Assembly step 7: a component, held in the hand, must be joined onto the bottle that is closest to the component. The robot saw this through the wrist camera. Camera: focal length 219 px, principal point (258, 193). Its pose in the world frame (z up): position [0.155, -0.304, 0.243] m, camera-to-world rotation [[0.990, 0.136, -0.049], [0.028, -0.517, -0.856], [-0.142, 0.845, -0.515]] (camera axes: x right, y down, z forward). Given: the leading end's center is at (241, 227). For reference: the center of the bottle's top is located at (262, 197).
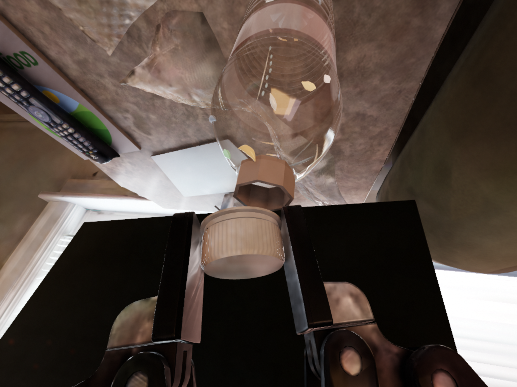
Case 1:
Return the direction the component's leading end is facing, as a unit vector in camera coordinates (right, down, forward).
[-0.09, -0.81, 0.58]

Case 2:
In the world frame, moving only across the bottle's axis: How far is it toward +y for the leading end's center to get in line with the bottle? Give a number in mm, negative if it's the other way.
3

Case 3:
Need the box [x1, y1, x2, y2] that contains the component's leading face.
[200, 205, 281, 243]

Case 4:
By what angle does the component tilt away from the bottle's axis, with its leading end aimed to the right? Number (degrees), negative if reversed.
-12.7

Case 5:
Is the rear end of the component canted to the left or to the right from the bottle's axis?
Right

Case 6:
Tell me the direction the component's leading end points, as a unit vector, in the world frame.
[-0.23, -0.08, -0.97]

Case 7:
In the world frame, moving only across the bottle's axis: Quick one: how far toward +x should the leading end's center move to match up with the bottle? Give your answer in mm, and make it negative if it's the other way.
6

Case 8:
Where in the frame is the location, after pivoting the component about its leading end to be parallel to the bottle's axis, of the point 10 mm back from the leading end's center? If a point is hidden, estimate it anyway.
(236, 253)

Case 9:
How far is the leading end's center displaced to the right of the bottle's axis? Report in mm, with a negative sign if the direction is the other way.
-6

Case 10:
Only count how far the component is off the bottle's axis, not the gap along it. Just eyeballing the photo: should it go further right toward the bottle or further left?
It should go further right.

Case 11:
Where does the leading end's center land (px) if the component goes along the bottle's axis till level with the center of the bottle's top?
(247, 199)

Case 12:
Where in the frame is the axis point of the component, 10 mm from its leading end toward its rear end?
(243, 252)

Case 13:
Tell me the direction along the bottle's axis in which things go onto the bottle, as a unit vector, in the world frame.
[0.00, 0.00, -1.00]

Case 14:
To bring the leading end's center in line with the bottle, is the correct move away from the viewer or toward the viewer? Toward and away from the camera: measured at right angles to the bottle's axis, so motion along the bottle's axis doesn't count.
Toward

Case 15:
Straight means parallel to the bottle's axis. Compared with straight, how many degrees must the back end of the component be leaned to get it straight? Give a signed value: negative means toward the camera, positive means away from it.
+5.6°

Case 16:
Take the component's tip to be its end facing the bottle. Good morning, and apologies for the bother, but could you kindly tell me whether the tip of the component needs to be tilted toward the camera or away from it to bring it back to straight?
Toward

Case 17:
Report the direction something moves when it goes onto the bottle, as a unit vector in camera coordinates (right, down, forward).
[0.14, -0.85, 0.52]

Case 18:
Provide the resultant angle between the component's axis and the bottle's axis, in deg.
13.8 deg
